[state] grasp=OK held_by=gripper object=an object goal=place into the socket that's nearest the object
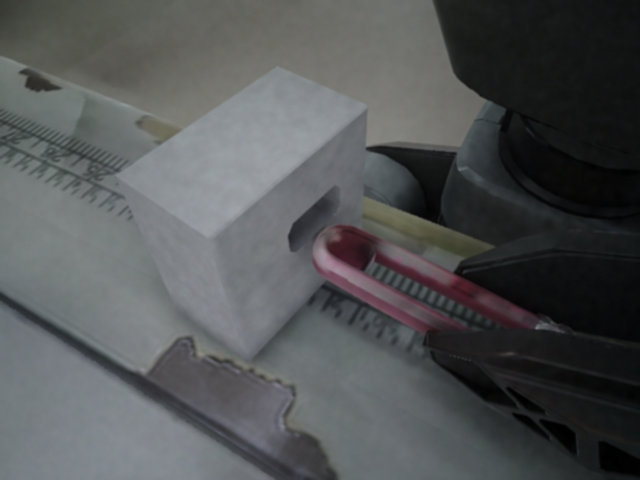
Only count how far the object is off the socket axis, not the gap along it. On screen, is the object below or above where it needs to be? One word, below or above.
below
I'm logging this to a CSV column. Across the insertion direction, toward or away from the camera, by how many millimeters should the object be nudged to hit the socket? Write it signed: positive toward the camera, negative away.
4.1
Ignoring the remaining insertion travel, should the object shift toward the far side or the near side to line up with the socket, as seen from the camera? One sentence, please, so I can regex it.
It should shift toward the near side.
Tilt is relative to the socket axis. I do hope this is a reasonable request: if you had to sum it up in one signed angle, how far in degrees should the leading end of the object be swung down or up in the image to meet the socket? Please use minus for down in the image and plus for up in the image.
+3°
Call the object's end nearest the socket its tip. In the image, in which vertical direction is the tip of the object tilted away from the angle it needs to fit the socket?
Down
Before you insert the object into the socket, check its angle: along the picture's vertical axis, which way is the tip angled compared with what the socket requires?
Down
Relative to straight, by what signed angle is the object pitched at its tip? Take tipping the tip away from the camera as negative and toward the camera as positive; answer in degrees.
+9°
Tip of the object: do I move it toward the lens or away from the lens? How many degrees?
Away from the lens, 9°
